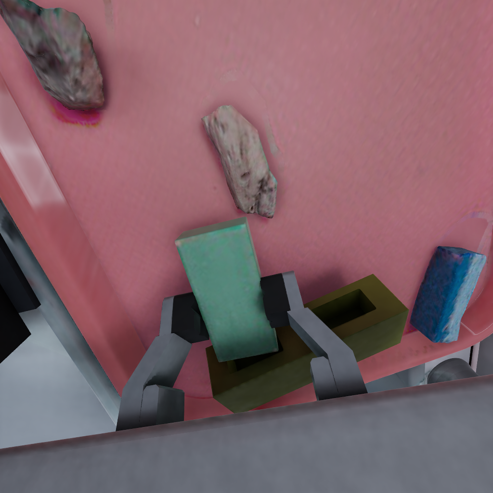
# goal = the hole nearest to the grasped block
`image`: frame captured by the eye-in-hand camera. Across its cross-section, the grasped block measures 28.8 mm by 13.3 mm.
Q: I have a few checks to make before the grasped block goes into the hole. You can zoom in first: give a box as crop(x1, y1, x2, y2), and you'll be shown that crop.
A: crop(100, 190, 370, 460)
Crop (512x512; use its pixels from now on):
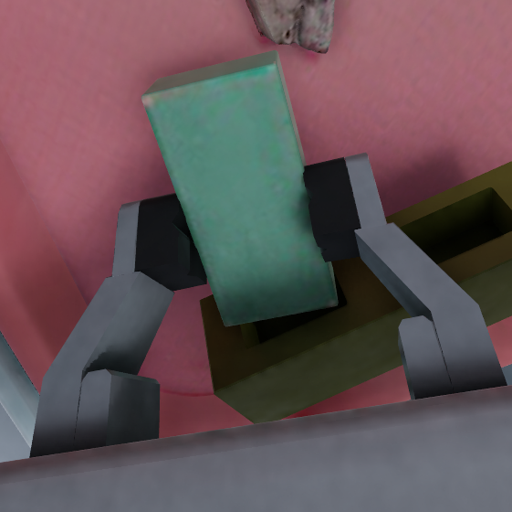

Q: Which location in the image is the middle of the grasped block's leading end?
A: (281, 298)

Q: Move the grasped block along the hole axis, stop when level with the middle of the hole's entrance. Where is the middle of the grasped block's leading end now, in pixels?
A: (292, 313)

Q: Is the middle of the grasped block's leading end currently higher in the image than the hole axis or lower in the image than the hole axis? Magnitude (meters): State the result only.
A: lower, 0.0033 m

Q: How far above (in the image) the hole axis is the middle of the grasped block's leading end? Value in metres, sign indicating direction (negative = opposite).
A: -0.0033

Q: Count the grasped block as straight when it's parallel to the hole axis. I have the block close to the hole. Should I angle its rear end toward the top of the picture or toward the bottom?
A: Bottom

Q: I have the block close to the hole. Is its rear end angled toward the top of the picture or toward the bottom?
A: Top

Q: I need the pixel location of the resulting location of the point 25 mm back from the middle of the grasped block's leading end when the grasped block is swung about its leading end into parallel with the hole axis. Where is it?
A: (248, 250)

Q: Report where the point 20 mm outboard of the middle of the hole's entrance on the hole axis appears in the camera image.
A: (266, 268)

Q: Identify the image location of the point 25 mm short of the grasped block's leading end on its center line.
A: (256, 216)

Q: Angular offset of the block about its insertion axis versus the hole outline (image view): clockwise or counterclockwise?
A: clockwise

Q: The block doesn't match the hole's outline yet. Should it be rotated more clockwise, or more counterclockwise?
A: It should be rotated more counterclockwise.

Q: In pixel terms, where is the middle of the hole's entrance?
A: (289, 302)
